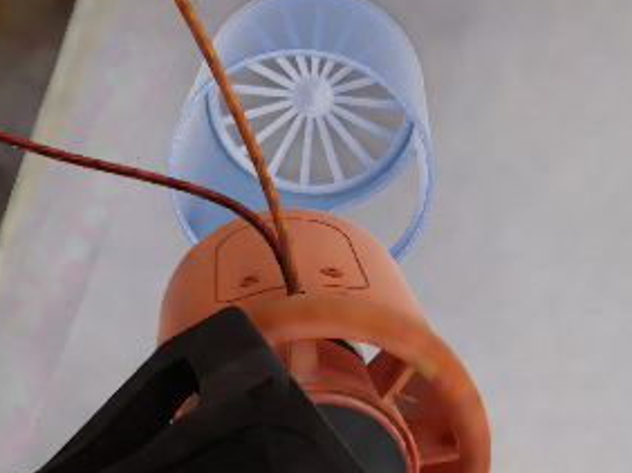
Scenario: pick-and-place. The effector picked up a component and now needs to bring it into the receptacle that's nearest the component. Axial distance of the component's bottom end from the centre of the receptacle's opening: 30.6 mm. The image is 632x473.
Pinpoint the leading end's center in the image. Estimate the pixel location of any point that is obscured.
(286, 326)
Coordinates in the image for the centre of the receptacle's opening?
(300, 180)
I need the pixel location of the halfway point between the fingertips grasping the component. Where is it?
(307, 457)
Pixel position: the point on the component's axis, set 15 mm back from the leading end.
(292, 360)
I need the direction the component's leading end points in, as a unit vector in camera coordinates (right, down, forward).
[-0.11, -0.45, 0.89]
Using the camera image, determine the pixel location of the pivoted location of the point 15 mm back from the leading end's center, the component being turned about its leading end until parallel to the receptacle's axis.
(281, 365)
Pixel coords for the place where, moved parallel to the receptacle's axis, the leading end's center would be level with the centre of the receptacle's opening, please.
(295, 257)
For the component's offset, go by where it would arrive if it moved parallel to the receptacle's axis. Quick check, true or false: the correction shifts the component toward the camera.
True
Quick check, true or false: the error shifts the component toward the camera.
False
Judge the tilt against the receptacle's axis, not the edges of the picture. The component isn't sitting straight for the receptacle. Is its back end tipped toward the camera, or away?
Toward
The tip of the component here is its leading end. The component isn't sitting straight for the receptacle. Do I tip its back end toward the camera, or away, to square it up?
Away
